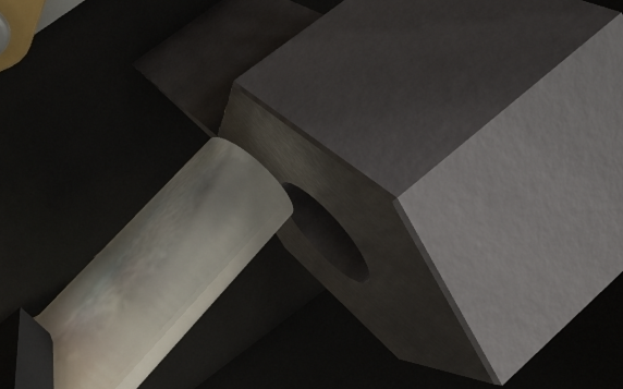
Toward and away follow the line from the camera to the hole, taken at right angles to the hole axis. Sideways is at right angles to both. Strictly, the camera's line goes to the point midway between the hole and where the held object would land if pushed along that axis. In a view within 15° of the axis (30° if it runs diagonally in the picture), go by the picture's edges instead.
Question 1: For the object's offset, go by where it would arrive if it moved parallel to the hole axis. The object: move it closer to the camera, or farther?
Farther
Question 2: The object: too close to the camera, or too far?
Too close
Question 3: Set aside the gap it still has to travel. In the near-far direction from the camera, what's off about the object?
It's too near the camera.
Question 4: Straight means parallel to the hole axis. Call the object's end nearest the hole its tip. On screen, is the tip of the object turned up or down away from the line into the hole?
up
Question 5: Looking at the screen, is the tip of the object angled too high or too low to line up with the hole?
Too high
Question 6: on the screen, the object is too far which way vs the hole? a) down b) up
b
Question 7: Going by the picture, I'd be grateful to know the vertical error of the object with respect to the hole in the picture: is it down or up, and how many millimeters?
Up, 15 mm
